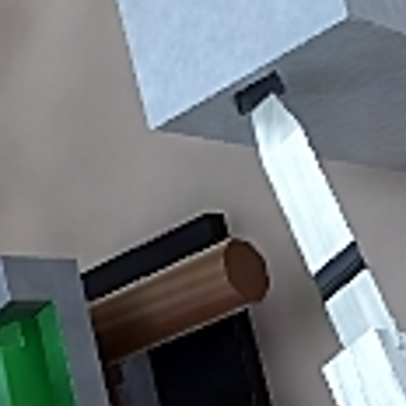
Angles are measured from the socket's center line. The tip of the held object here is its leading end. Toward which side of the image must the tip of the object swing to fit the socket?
Right
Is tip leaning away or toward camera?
away
